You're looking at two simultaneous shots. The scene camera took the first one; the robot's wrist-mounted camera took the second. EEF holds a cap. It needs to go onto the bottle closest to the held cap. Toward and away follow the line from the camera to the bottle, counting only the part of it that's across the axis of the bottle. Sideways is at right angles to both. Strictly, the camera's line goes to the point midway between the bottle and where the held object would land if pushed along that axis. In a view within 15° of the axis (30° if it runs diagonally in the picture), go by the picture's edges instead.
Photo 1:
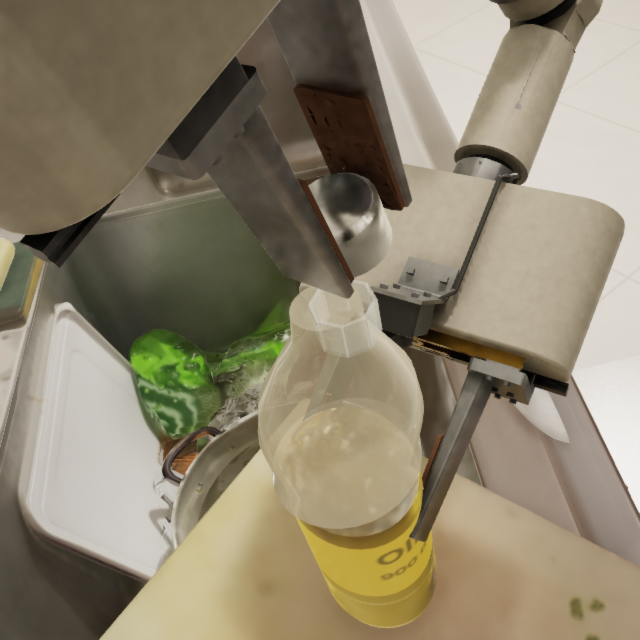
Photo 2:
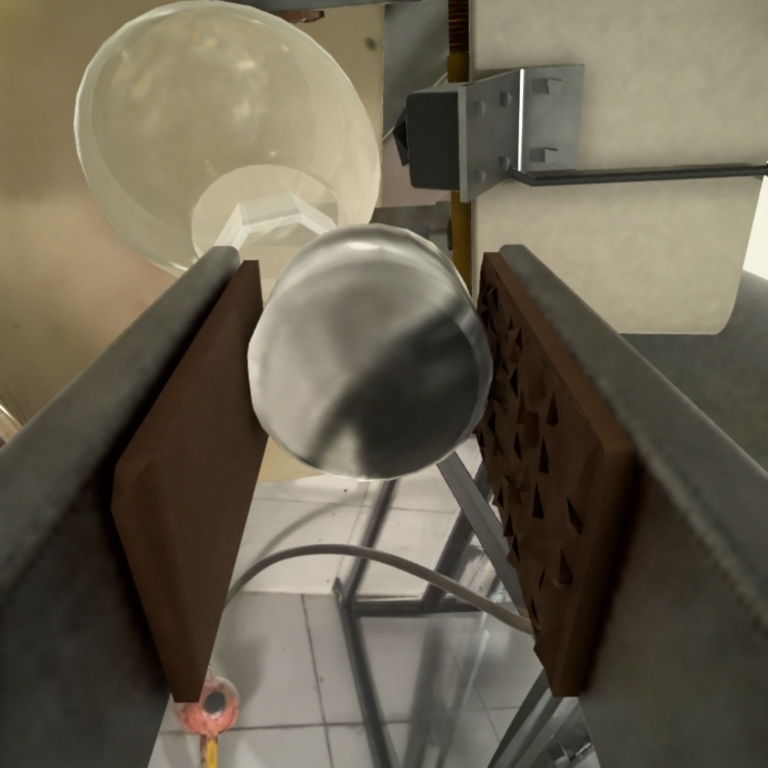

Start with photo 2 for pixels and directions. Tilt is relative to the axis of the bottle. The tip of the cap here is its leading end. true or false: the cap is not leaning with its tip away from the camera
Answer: false
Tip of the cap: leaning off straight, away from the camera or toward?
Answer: Away
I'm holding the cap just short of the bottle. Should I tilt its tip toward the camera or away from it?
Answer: Toward the camera.
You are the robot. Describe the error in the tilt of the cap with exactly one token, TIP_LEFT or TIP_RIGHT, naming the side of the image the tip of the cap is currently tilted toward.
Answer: TIP_RIGHT
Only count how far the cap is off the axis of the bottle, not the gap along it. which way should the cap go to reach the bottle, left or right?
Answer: left
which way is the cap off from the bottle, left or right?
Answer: right
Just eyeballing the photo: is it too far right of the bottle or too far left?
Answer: It's too far right.
